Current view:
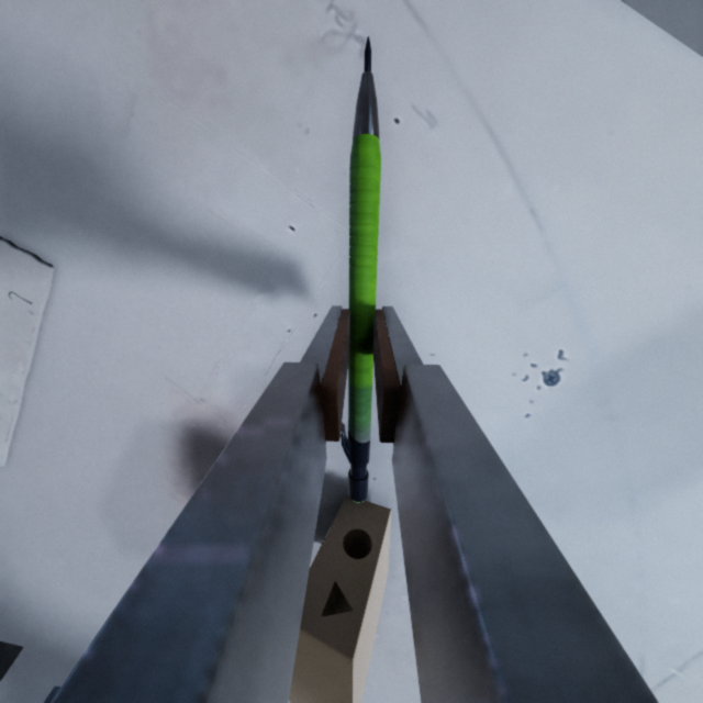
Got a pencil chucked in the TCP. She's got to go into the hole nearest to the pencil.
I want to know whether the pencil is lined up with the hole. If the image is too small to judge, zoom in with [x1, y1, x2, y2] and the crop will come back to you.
[260, 430, 430, 600]
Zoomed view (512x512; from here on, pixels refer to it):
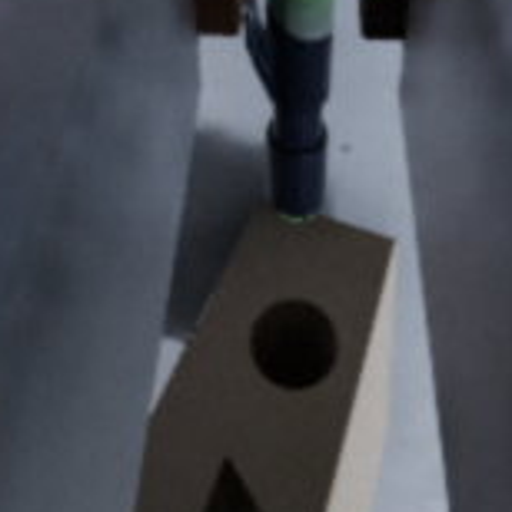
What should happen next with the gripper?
Swing the pencil's back end 5.6° farther from the camera, pivoting on its leading end. Move the pencil 5.7 mm closer to the camera. Then slide it straight in.
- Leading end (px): (295, 195)
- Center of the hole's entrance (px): (294, 341)
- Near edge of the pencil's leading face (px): (295, 222)
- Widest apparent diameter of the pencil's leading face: 60 px
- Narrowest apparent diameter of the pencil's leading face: 53 px
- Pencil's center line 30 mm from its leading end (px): (299, 33)
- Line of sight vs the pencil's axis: 40.9°
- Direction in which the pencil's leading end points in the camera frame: [-0.01, 0.96, 0.29]
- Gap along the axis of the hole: 20.9 mm
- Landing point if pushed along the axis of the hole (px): (294, 305)
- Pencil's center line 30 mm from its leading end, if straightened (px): (298, 20)
